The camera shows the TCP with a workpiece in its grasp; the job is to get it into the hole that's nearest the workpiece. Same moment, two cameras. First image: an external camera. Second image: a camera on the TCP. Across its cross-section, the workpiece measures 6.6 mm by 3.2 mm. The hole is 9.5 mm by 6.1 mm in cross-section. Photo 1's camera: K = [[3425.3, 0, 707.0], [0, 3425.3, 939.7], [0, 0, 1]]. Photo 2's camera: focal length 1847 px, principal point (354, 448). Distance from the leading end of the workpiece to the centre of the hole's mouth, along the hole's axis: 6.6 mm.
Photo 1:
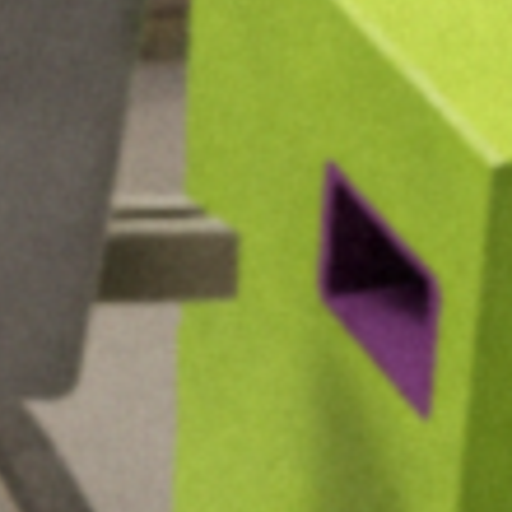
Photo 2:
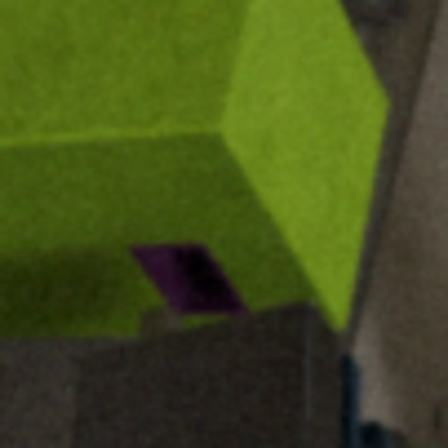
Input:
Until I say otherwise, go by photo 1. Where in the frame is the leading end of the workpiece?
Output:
(212, 248)
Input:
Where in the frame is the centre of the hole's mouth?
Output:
(377, 289)
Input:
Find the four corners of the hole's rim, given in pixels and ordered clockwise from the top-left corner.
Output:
(334, 176), (431, 284), (420, 404), (326, 293)
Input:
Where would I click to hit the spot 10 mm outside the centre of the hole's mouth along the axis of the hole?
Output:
(170, 328)
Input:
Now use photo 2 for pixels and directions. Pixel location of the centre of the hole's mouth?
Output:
(190, 280)
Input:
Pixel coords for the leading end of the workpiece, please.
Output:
(177, 327)
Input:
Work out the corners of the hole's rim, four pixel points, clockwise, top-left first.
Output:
(136, 252), (201, 249), (242, 308), (179, 310)
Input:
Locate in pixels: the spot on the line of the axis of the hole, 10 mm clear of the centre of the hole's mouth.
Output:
(166, 381)
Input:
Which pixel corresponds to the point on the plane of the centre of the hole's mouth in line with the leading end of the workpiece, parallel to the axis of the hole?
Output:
(192, 260)
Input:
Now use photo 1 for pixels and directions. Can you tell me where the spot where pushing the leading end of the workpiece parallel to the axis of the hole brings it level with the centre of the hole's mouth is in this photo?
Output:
(348, 223)
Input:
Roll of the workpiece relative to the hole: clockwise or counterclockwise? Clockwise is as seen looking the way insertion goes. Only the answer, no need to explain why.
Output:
counterclockwise
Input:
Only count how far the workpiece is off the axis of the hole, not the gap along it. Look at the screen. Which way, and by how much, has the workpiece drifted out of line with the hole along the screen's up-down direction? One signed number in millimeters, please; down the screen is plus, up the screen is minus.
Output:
-3.1 mm
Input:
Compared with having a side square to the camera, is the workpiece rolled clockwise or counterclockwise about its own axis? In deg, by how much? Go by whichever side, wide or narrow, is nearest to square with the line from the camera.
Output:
clockwise, 15°
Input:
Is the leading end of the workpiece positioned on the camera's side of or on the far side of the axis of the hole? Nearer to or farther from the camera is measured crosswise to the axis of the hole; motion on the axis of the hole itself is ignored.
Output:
far side
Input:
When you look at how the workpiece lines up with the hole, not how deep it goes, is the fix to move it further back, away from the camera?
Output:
No
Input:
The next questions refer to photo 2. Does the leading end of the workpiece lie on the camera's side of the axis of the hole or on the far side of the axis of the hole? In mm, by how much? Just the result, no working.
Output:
camera's side, 3.5 mm
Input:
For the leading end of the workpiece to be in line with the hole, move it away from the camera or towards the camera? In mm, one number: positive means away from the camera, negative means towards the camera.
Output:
3.5
